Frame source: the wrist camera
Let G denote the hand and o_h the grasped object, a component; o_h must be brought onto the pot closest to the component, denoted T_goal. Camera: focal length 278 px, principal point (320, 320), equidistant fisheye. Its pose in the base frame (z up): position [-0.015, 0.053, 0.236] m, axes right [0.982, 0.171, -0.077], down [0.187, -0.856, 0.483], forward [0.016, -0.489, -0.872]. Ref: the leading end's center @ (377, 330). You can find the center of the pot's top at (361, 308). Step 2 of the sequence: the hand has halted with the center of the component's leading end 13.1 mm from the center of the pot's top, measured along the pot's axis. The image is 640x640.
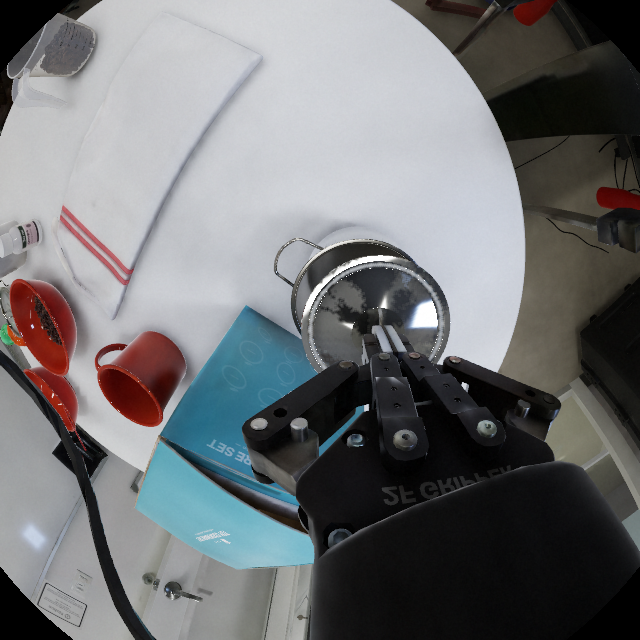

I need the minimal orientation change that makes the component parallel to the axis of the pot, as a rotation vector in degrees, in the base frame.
[9, 1, 0]
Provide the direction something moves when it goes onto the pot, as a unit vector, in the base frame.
[0.00, 0.00, -1.00]
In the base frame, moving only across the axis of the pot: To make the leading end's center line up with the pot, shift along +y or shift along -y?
+y
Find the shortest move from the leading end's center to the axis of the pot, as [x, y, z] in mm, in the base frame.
[-12.0, 7.1, 0.0]
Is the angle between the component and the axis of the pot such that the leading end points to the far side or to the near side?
far side
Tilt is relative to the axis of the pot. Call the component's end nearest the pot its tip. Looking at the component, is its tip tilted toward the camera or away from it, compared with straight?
away
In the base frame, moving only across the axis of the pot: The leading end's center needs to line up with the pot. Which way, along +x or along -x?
-x
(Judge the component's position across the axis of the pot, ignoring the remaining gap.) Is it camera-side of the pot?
No.
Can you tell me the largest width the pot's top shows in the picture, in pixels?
140
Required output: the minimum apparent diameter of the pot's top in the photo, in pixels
126
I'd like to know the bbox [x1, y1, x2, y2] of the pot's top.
[291, 238, 430, 365]
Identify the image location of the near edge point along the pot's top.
(348, 239)
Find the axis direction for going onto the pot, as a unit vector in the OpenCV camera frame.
[0.08, -0.48, 0.87]
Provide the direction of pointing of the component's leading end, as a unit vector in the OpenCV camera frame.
[0.06, -0.33, 0.94]
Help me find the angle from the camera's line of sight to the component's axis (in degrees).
23
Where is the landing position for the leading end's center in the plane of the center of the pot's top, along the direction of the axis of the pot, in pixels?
(375, 321)
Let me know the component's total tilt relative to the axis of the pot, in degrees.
9
